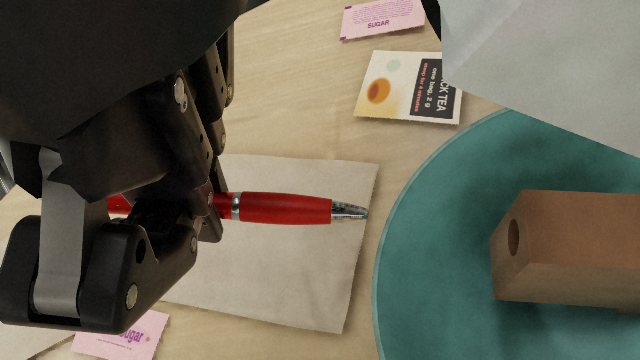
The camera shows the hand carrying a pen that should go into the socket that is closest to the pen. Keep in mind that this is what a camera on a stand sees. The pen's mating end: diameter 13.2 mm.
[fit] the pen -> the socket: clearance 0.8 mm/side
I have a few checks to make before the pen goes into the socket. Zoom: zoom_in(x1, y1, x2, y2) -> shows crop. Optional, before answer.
zoom_in(290, 30, 620, 360)
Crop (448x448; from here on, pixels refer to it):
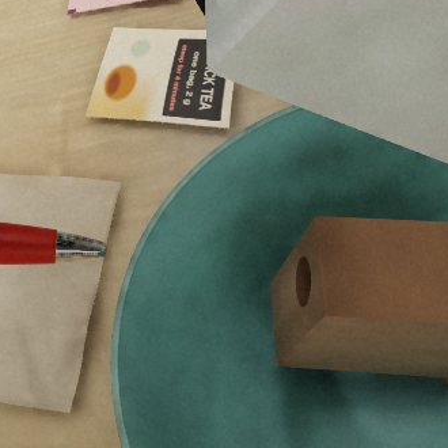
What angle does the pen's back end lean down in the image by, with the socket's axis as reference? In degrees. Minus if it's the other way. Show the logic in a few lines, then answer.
Leading end at (106, 249)
20 mm back along its center line: (39, 245)
If it were straight, that would be at (40, 246)
The difference has a component of 0.4 px up in the image
At about 3.32 px/mm, that's 0.4 / 3.32 = 0.1 mm
Its back end leans asin(0.1 / 20) = 0° that way
=> 0
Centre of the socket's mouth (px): (303, 281)
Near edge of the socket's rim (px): (310, 282)
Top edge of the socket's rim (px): (303, 256)
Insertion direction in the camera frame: [0.99, 0.04, -0.10]
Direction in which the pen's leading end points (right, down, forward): [1.00, 0.05, -0.07]
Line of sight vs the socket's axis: 74°
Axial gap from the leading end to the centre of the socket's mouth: 57.0 mm
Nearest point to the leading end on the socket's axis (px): (105, 270)
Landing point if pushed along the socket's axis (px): (303, 259)
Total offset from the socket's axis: 6.2 mm
